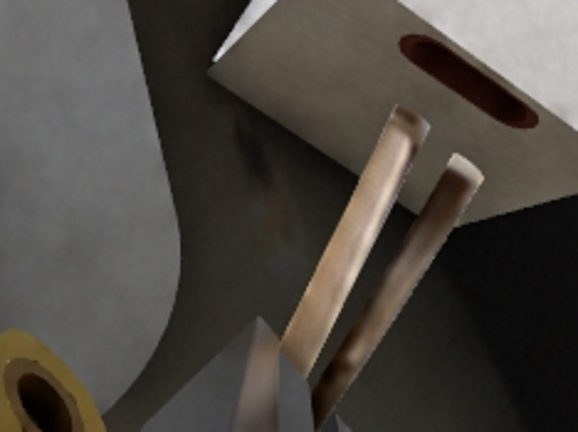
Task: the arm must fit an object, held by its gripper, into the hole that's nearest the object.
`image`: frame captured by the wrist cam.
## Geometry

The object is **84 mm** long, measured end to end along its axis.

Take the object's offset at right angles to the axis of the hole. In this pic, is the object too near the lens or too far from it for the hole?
Too far
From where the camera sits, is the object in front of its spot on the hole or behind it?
behind
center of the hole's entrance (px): [468, 83]
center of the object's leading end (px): [441, 138]
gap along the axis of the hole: 12.3 mm
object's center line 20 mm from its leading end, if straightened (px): [403, 235]
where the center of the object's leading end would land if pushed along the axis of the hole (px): [461, 86]
